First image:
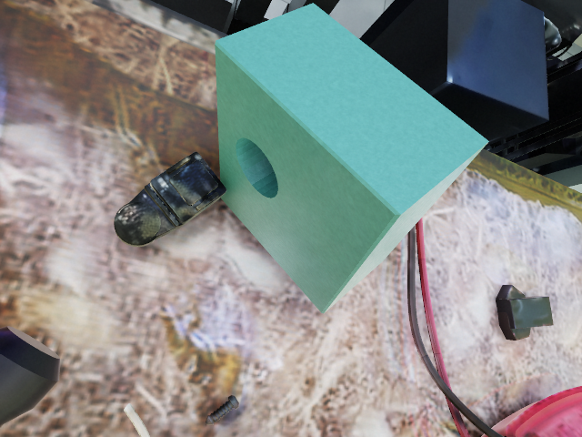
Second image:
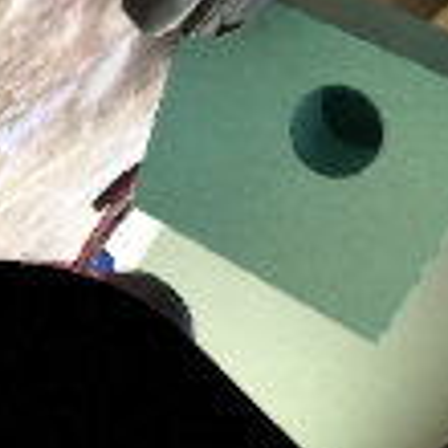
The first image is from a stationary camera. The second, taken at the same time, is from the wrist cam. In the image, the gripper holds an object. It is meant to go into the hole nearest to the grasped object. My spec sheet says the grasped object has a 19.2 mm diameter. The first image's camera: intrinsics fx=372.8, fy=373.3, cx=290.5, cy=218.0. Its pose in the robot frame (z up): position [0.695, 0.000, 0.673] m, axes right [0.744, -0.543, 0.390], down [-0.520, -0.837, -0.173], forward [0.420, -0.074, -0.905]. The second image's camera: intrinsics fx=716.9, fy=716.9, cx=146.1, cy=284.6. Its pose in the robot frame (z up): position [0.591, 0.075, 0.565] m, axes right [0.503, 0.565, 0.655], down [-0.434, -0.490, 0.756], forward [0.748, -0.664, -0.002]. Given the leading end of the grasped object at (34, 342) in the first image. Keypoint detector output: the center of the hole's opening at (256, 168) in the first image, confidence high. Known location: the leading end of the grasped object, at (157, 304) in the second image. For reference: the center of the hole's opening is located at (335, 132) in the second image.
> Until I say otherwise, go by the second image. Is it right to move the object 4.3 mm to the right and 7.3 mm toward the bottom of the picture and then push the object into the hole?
Not yet. That move goes the wrong way. Swing the object's back end 8.0° to the right and 17.6° toward the top of the picture, pivoting on its leading end. Move the object 4.3 mm to the right and 7.3 mm toward the top of the picture. Then push it straight in.
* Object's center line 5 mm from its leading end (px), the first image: (16, 362)
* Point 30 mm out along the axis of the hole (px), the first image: (171, 219)
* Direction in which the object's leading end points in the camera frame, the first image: [0.49, -0.74, 0.45]
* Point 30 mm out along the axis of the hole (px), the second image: (285, 176)
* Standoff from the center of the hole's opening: 71.1 mm
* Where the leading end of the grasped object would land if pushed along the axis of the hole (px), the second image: (312, 161)
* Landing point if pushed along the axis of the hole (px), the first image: (272, 190)
